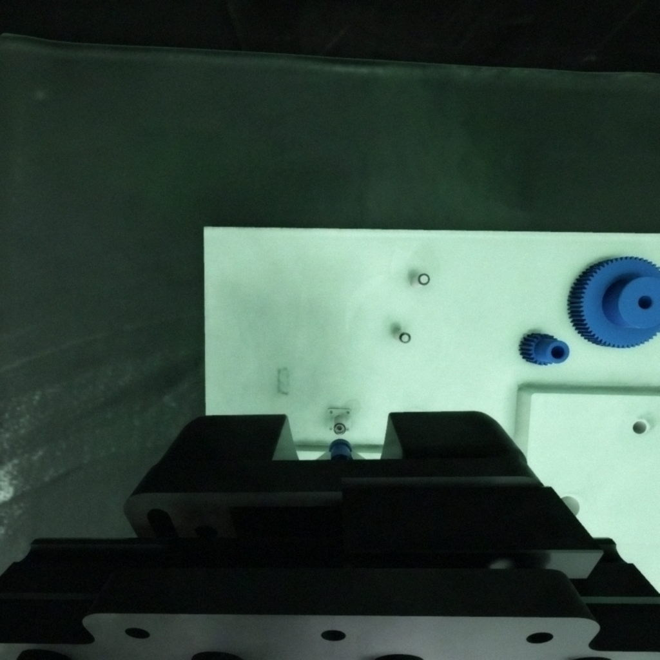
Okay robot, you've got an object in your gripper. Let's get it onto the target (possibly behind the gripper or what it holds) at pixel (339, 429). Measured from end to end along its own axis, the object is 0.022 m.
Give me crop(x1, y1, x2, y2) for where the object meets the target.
crop(290, 380, 390, 480)
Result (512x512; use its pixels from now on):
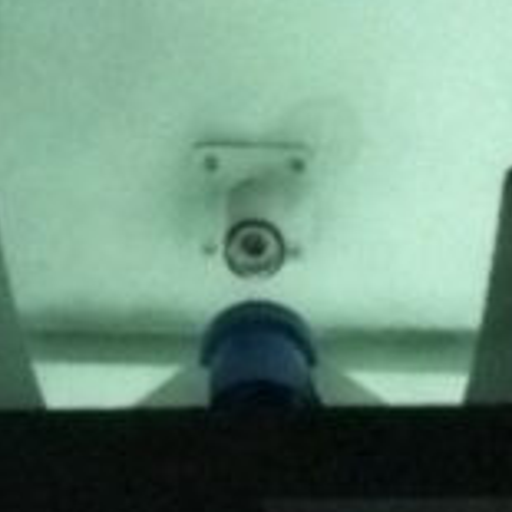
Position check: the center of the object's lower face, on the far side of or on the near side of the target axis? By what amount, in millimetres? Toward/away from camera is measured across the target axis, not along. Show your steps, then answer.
Leading end at (258, 352), target at (254, 251)
Gap along the axis ≈ 18.2 mm
Pushed straight on, it lands at (255, 280)
Its miss has a component of 29.2 px to the far side
Scale that way ≈ 7.26 px/mm
Offset = 29.2 / 7.26 = 4.0 mm
Answer: far side, 4.0 mm
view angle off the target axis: 25°
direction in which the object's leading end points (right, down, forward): [0.03, -0.15, 0.99]
